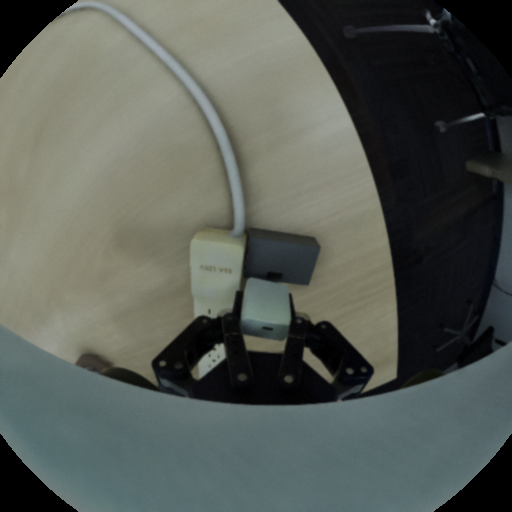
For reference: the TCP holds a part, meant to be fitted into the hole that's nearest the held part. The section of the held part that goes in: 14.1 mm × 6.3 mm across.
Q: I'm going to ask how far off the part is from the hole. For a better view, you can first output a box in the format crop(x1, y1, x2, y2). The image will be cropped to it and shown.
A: crop(230, 260, 330, 360)
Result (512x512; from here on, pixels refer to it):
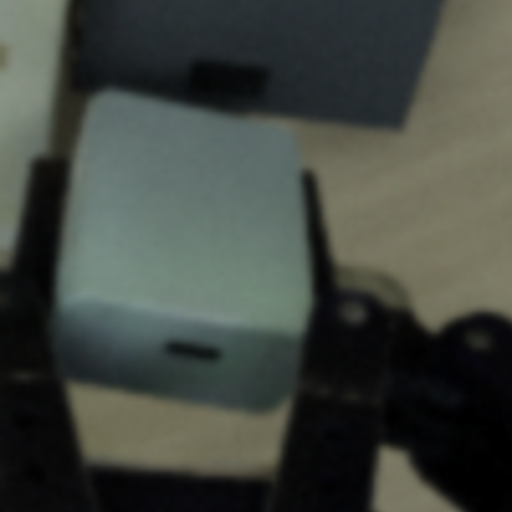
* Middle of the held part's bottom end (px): (185, 97)
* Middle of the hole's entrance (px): (228, 79)
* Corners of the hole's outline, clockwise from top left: (192, 58), (270, 68), (262, 100), (186, 90)
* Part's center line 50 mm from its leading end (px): (184, 296)
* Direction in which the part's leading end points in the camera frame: [0.04, -0.54, 0.84]
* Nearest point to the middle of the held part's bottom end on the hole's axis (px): (229, 88)
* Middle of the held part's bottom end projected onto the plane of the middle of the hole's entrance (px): (185, 88)
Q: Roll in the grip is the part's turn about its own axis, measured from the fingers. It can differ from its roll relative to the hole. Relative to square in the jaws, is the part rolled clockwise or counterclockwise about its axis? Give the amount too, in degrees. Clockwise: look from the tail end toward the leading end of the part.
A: Clockwise, 12°
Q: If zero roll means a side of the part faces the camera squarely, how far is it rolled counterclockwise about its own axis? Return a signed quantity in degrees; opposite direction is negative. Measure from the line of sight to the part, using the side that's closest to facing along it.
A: -16
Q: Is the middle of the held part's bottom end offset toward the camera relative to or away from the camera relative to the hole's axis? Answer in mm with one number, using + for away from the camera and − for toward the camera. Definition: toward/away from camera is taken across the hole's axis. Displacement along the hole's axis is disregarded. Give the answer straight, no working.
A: +1
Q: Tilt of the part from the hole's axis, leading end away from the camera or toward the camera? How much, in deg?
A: Toward, 5°
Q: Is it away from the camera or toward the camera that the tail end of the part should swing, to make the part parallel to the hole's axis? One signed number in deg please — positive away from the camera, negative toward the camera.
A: -5
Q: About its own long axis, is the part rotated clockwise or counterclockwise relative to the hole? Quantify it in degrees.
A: Clockwise, 6°
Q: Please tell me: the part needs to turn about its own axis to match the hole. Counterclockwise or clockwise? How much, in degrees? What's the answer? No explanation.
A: Counterclockwise, 6°
